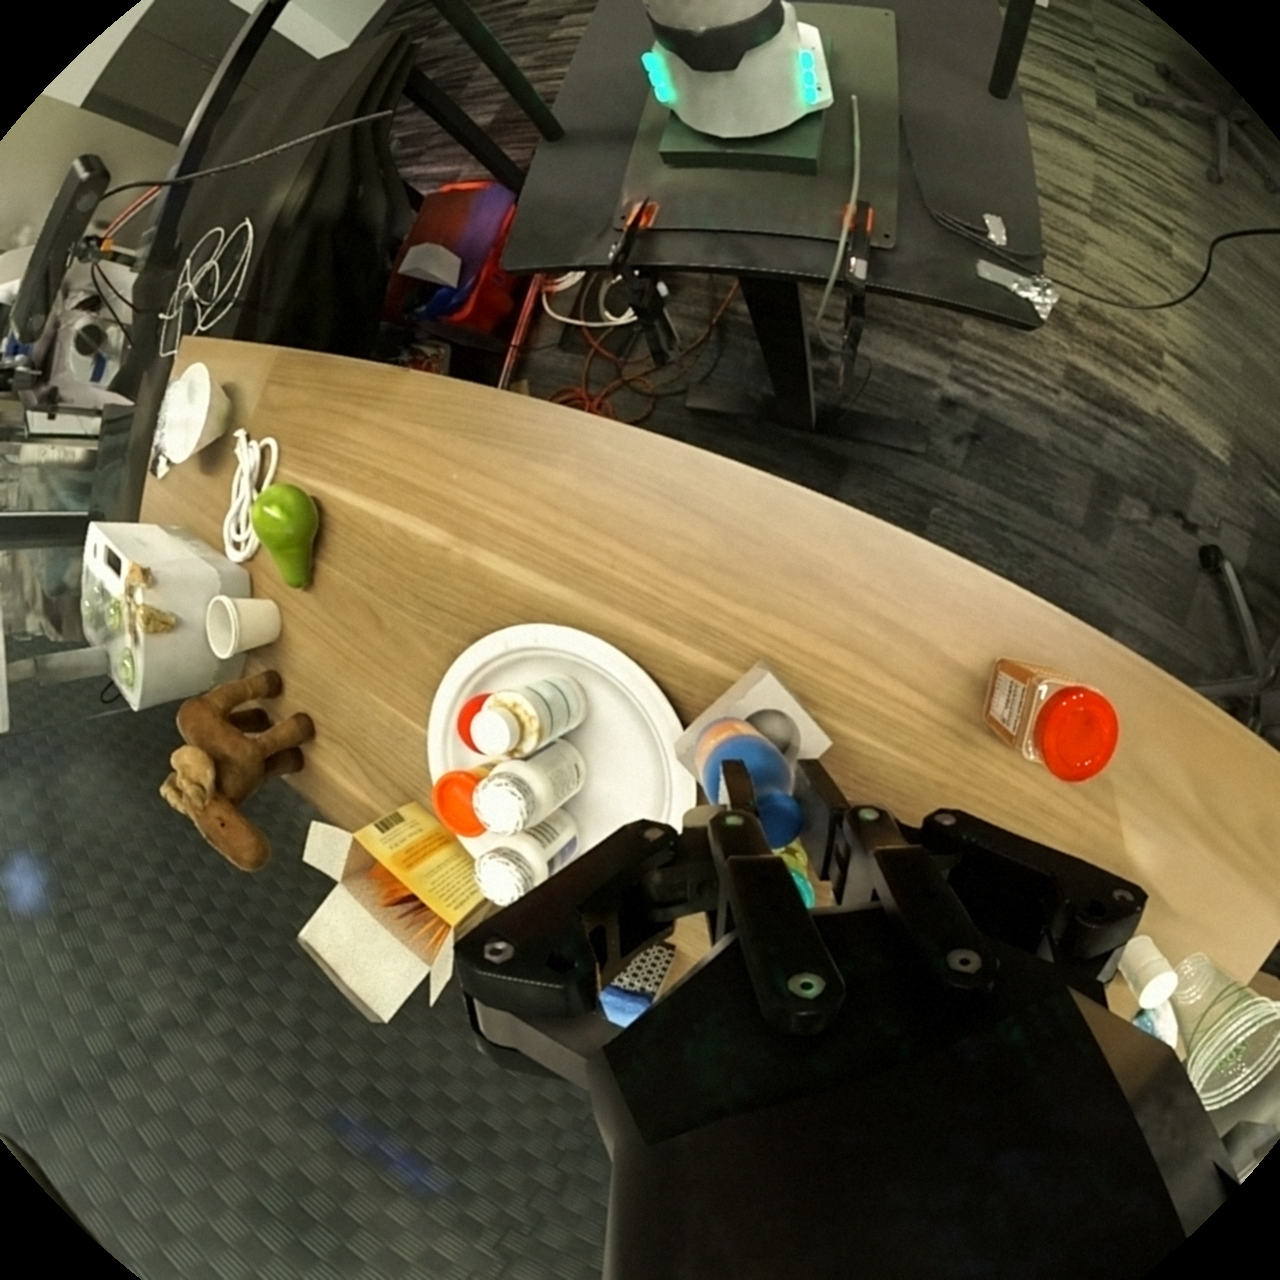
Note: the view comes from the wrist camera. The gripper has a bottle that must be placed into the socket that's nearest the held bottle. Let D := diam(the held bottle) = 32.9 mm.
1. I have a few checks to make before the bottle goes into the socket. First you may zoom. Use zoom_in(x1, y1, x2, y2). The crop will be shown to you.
zoom_in(630, 650, 870, 890)
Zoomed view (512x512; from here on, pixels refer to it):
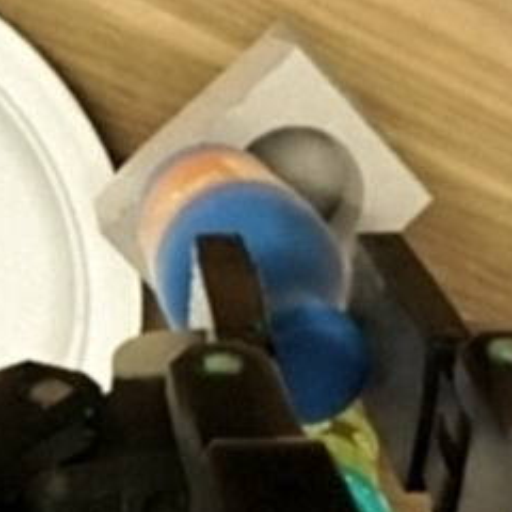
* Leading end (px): (209, 215)
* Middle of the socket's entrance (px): (294, 196)
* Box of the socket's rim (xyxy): [223, 125, 364, 266]
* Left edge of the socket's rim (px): (223, 197)
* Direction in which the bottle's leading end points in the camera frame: [0.03, 0.00, 1.00]
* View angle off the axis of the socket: 16.2°
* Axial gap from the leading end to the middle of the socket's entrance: 15 mm
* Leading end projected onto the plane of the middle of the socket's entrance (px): (200, 201)
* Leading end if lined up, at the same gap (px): (308, 209)
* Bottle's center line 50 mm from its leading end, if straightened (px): (244, 272)
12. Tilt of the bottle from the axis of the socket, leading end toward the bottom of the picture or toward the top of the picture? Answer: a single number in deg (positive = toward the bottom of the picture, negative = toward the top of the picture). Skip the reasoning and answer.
0.9
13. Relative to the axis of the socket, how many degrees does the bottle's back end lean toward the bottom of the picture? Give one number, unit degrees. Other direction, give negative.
-0.9
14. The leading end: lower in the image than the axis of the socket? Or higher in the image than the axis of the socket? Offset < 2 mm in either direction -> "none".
none
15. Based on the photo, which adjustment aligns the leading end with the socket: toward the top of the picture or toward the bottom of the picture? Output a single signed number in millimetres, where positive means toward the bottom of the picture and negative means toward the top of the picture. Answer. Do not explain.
-1
